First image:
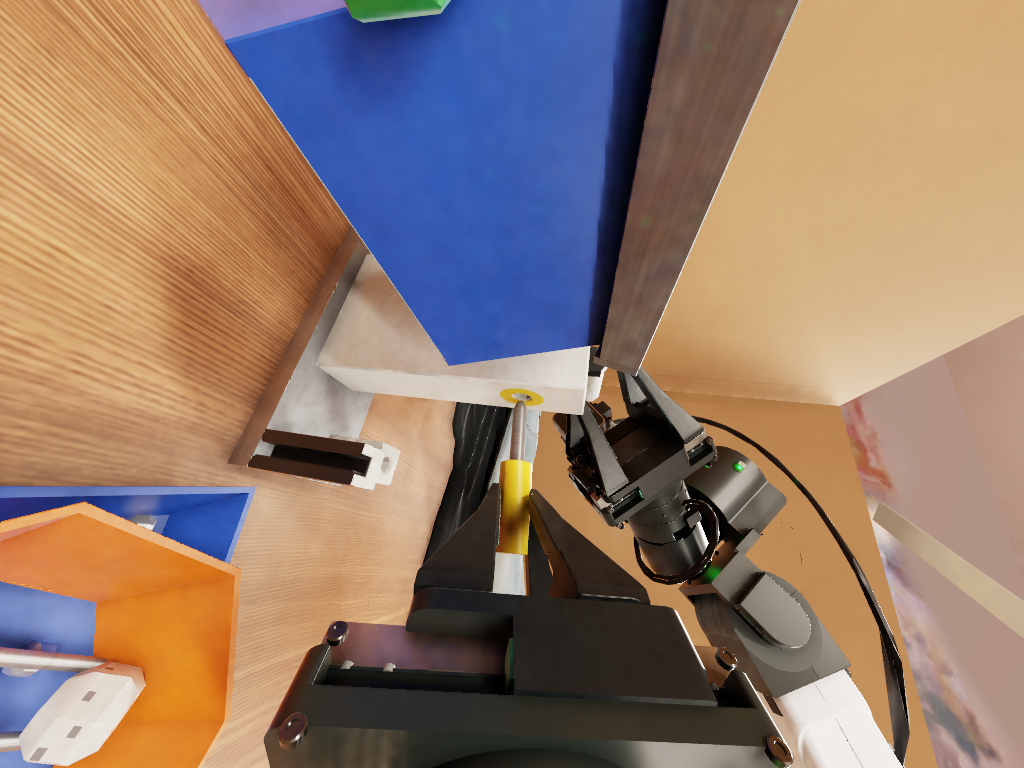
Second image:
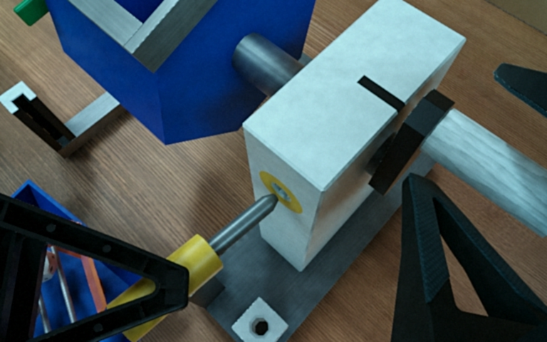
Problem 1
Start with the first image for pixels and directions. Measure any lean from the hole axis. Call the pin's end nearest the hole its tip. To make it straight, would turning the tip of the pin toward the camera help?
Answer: Yes
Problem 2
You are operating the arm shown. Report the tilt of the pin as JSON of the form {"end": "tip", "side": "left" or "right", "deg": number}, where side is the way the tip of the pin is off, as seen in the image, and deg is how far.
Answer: {"end": "tip", "side": "left", "deg": 5}
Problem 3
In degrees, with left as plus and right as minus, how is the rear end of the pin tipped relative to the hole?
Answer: -5°
